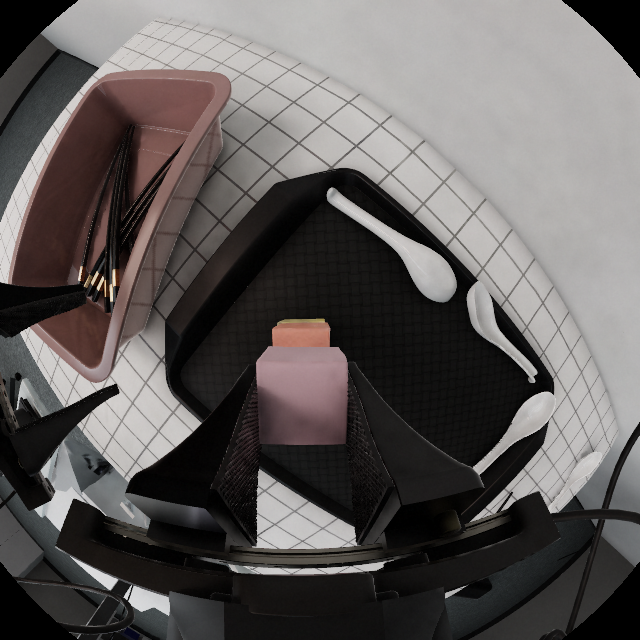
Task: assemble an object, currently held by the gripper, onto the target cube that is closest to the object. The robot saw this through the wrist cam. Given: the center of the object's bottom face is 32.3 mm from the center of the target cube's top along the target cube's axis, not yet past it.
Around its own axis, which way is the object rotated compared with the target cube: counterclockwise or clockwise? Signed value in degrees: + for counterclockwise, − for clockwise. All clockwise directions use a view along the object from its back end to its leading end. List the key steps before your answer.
Across its leading end, its midline runs from (268, 380) to (338, 380)
Matched to the target cube, that would run from (268, 381) to (338, 379)
So it's rolled about 2° clockwise
Answer: -2
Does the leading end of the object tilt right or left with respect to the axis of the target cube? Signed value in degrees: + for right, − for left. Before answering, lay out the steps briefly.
Leading end at (303, 380)
30 mm back along its center line: (302, 402)
If it were straight, that would be at (297, 403)
The difference has a component of 4.9 px right
At about 2.61 px/mm, that's 4.9 / 2.61 = 1.9 mm
Its back end leans asin(1.9 / 30) = 4° that way, so its leading end points left
Answer: -4
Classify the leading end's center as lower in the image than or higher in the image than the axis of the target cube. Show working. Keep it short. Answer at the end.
Leading end at (303, 380), target cube at (301, 356)
Gap along the axis ≈ 32.3 mm
Pushed straight on, it lands at (307, 365)
Its miss has a component of 8.9 px down in the image
Scale that way ≈ 1.62 px/mm
Offset = 8.9 / 1.62 = 5.5 mm
Answer: lower
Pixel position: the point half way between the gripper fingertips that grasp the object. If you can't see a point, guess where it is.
(302, 377)
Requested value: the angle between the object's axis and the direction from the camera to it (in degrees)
16
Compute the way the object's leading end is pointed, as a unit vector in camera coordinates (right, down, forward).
[-0.05, -0.07, 1.00]
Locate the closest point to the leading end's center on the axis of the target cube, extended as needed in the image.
(296, 369)
